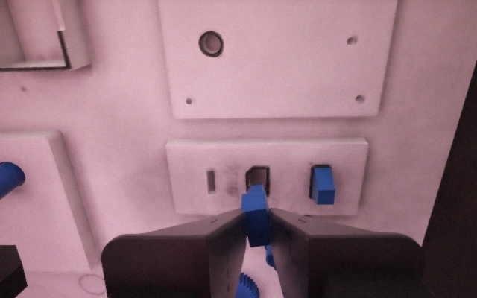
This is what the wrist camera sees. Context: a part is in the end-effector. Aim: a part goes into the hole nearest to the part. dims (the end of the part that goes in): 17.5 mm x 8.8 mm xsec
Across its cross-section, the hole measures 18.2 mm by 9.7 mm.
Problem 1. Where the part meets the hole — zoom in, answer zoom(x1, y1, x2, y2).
zoom(210, 130, 320, 240)
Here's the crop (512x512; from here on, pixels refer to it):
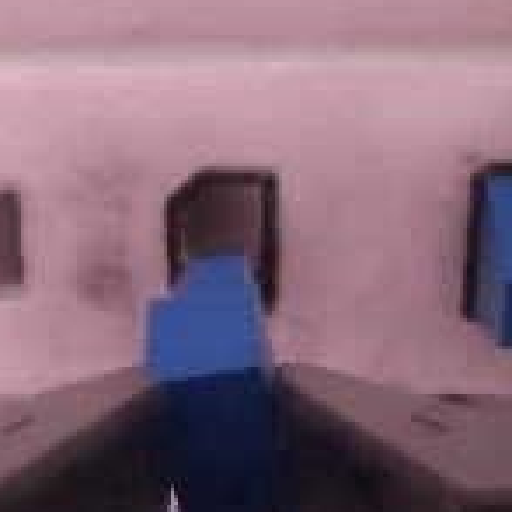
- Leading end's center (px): (221, 317)
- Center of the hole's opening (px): (222, 244)
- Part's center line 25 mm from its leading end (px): (223, 458)
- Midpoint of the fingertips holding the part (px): (234, 397)
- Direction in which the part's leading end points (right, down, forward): [0.05, -0.41, 0.91]
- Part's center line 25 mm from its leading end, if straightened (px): (223, 462)
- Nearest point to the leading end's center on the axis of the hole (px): (224, 344)
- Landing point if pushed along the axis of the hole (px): (220, 219)

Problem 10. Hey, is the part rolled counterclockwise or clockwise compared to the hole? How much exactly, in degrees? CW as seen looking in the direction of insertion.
Counterclockwise, 10.5°

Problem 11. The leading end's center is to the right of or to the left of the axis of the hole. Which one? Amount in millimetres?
0 mm

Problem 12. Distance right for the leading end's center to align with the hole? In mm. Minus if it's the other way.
0

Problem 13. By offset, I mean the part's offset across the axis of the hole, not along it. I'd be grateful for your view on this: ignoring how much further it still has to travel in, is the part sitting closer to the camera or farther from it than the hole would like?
closer

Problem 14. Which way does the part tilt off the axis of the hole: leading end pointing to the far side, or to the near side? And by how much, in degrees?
Far side, 1.0°

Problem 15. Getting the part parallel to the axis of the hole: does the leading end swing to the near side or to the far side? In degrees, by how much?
Near side, 1.0°

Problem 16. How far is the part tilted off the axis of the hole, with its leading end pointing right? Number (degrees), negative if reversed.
0.0

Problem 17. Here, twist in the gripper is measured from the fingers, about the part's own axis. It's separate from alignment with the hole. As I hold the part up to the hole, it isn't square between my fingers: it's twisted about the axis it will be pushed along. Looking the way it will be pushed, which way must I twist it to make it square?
Clockwise

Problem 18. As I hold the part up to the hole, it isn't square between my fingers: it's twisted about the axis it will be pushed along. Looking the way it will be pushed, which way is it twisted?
Counterclockwise

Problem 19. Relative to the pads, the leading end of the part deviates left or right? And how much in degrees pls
Right, 0.1°
